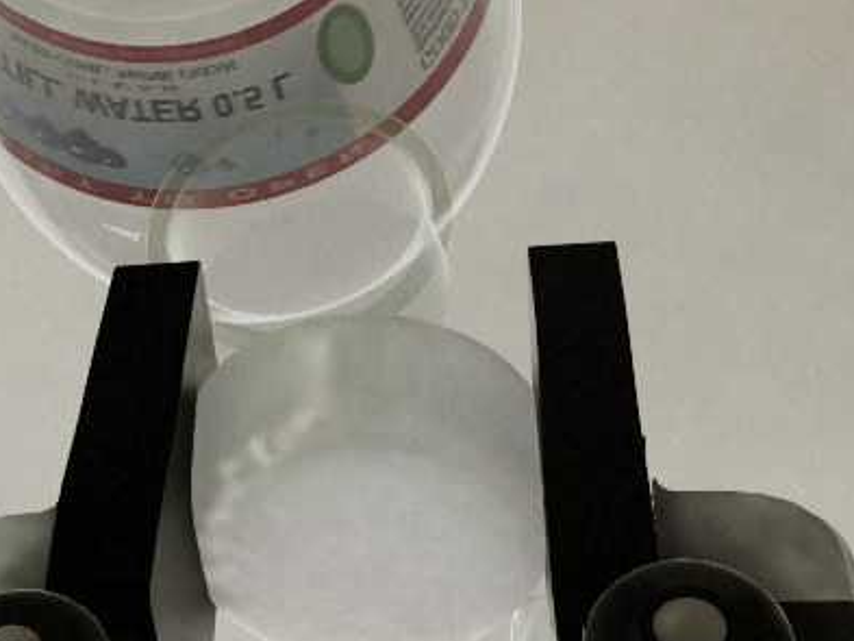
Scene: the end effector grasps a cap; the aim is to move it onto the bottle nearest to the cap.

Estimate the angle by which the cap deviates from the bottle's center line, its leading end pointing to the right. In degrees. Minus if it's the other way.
12.8

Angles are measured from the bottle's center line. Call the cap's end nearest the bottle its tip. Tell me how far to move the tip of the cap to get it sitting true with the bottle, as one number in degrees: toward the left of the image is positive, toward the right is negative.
12.8°

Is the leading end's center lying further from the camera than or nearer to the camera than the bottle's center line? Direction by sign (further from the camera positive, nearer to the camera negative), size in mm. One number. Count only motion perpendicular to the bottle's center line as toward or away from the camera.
0

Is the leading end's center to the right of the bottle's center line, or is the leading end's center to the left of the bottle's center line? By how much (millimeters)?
0 mm

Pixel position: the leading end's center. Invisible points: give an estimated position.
(366, 442)

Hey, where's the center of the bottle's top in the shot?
(323, 303)

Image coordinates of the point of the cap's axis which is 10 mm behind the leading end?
(365, 540)

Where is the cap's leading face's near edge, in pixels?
(325, 311)

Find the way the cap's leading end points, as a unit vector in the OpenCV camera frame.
[0.05, -0.62, 0.78]

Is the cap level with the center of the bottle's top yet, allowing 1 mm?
No

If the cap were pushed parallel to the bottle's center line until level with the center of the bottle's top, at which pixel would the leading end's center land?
(324, 307)
